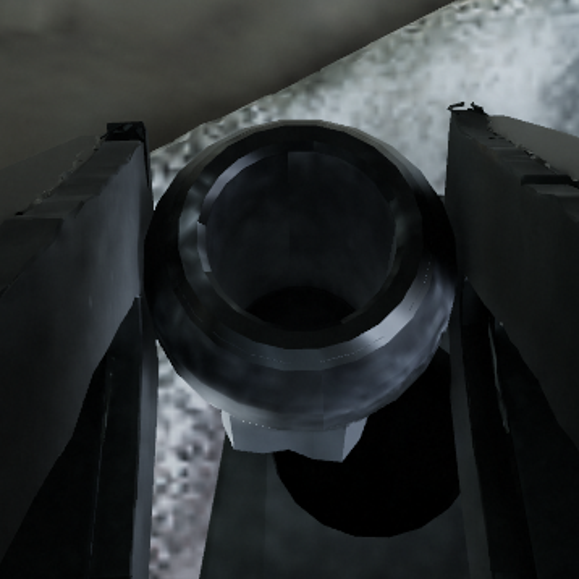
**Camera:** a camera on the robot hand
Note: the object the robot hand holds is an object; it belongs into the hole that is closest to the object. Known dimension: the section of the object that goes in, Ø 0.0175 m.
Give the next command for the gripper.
Tilt the object's back end 10° down in the image, pivoting on its lower end. Move the object 6.5 mm right and 4.3 mm down in the image. Then guide it straight in.
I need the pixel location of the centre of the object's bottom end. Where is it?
[299, 368]
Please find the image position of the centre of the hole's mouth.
[374, 428]
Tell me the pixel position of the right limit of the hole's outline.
[481, 428]
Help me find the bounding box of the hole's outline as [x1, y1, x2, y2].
[268, 323, 480, 536]
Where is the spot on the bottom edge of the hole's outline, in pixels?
[374, 538]
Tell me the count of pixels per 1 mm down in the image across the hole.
11.6
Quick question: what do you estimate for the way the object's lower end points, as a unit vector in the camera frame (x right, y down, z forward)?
[-0.05, 0.42, 0.91]
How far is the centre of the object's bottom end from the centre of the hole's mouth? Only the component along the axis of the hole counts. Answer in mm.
Can't tell exactly when looking along the axis: roughly 0 to 14 mm. A side view would help.
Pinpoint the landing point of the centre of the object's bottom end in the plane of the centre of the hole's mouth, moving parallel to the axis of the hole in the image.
[300, 378]
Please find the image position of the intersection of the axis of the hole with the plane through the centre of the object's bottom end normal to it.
[378, 420]
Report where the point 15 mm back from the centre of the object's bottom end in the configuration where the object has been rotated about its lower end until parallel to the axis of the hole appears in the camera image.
[298, 339]
